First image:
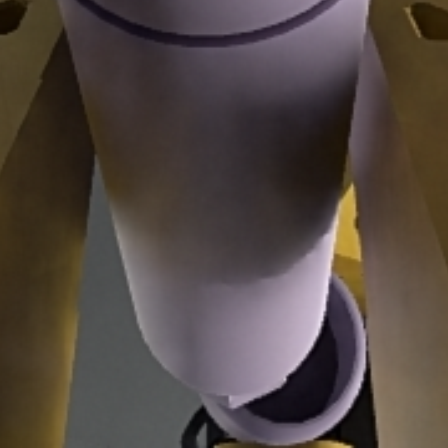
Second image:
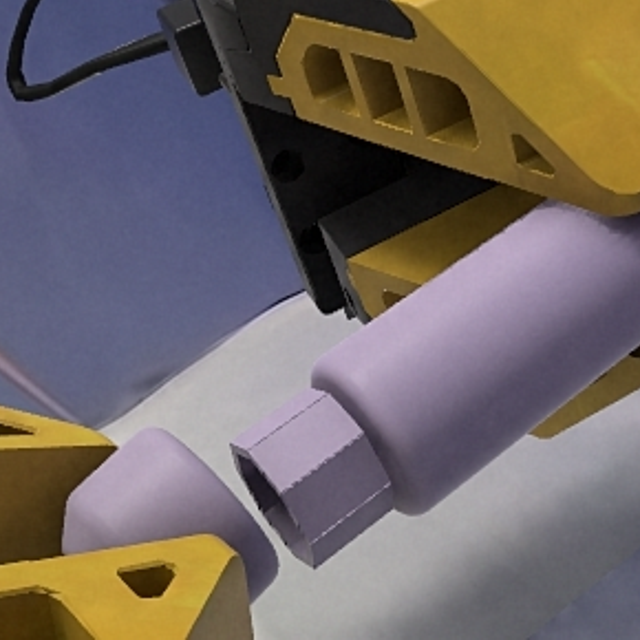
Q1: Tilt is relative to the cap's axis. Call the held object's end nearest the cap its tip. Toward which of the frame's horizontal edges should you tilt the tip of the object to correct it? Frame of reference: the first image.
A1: Toward the top edge

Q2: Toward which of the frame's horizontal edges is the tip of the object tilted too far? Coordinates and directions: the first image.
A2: Toward the bottom edge

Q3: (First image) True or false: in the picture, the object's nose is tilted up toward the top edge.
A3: False

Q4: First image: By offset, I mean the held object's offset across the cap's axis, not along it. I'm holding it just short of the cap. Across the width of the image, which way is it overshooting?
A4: To the left.

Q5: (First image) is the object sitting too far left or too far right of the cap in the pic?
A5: too far left

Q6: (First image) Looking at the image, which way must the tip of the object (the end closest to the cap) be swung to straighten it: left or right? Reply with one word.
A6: left

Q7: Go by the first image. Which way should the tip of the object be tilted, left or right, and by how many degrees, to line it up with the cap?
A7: Left, 7 degrees
